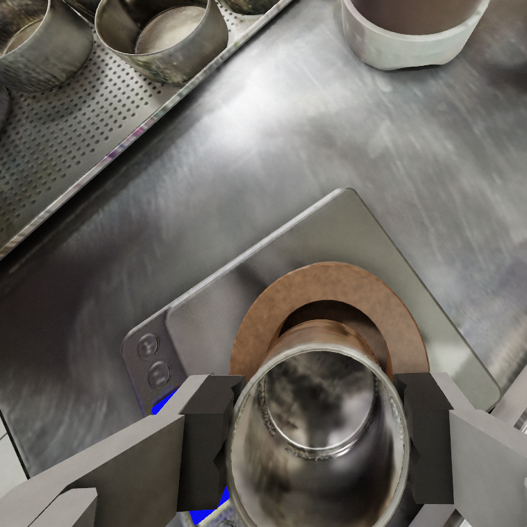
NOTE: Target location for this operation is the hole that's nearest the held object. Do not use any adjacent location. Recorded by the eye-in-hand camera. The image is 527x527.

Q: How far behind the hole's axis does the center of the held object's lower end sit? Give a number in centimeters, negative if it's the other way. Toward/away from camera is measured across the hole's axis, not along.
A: +0.28
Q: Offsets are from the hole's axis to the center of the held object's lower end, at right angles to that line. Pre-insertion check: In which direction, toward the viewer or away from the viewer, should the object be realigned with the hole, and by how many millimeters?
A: Toward the viewer, 2.8 mm
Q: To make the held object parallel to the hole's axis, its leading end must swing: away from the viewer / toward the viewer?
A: Away
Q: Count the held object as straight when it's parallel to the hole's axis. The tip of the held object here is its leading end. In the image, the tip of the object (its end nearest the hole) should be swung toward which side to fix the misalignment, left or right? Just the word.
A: right
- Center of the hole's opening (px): (327, 370)
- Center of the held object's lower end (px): (320, 383)
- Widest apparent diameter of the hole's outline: 152 px
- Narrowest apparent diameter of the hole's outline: 128 px
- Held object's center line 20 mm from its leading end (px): (318, 434)
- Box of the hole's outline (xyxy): [264, 299, 392, 451]
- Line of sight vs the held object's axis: 28 deg
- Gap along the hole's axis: 0.34 cm
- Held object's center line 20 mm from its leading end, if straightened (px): (311, 423)
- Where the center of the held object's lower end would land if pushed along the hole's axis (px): (321, 378)
